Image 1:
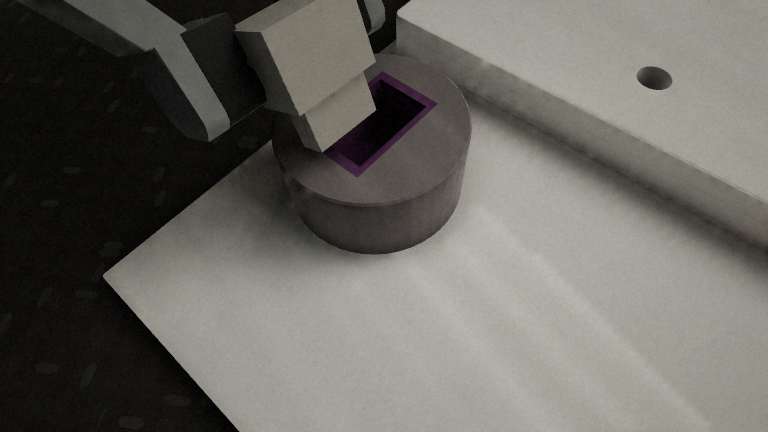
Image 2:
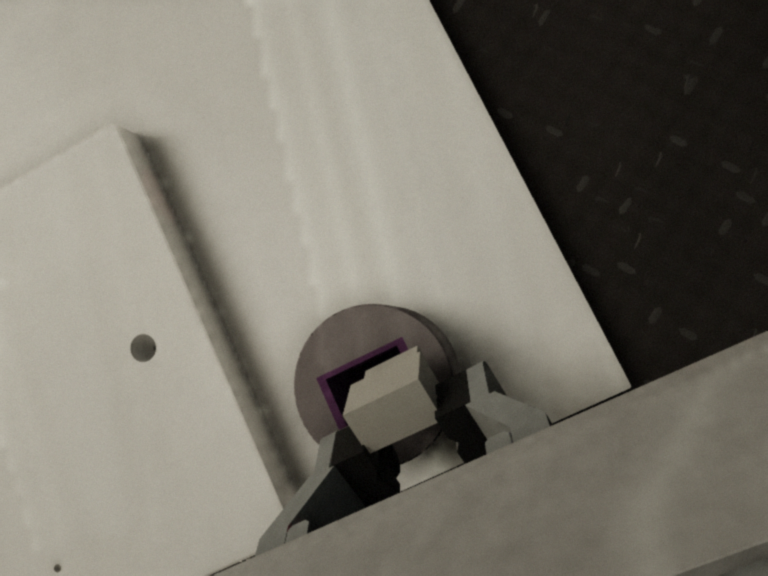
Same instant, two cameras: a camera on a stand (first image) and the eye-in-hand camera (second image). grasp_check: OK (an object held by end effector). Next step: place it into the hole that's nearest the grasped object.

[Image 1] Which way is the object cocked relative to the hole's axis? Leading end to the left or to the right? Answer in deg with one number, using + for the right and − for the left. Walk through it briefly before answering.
Leading end at (338, 127)
20 mm back along its center line: (300, 36)
If it were straight, that would be at (323, 50)
The difference has a component of 22.4 px to the left
At about 5.5 px/mm, that's 22.4 / 5.5 = 4.1 mm
Its tail end leans asin(4.1 / 20) = 12° that way, so its leading end points to the right
Answer: 12
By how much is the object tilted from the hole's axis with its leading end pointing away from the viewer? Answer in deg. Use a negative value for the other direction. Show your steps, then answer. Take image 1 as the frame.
If it were straight, the object would be seen about 43° from end-on
It's seen about 64° from end-on
Its tail end leans 64 - 43 = 21° away from the viewer, so its leading end points toward the viewer
Answer: -21
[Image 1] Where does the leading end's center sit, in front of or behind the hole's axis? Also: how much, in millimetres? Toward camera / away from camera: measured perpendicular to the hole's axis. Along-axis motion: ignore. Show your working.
Image 1: leading end at (338, 127), hole at (370, 120)
Image 2: leading end at (398, 370), hole at (371, 385)
Let g be the gap along the axis, d the offset away from image 1's camera, and s the offset to the right in image 1
s ≈ -7.5 mm
In image 1 it looks -0.8 mm out along the axis: 0.68 g + 0.73 d + 0.04 s = -0.8
In image 2 it looks -1.2 mm across the axis (down is positive): 0.79 d - 0.62 s = -1.2
Solving: g = 7.2 mm, d = -7.4 mm
Answer: in front, 7.4 mm
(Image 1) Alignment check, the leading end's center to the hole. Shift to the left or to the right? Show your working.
Leading end at (338, 127), hole at (370, 120)
Gap along the axis ≈ 7.1 mm
Pushed straight in, it lands at (342, 148)
Its miss has a component of 32.3 px to the left
Scale that way ≈ 4.3 px/mm
Offset = 32.3 / 4.3 = 7.5 mm
Answer: right
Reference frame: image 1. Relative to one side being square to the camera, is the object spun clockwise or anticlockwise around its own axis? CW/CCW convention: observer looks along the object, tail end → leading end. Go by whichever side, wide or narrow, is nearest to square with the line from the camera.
anticlockwise
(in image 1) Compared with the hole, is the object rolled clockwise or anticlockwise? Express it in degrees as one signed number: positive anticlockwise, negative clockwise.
1
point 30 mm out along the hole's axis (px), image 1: (359, 5)
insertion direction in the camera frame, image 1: [0.04, 0.51, 0.86]
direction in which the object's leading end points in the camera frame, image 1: [0.29, 0.73, 0.62]
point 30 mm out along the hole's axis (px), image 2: (345, 396)
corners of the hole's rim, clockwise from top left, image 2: (325, 379), (396, 345), (418, 392), (346, 426)
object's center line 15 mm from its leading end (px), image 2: (395, 396)
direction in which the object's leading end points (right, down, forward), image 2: [0.08, -0.33, 0.94]
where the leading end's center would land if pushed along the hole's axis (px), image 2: (402, 368)
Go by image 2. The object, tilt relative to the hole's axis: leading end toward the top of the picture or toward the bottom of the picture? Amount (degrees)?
up, 22°
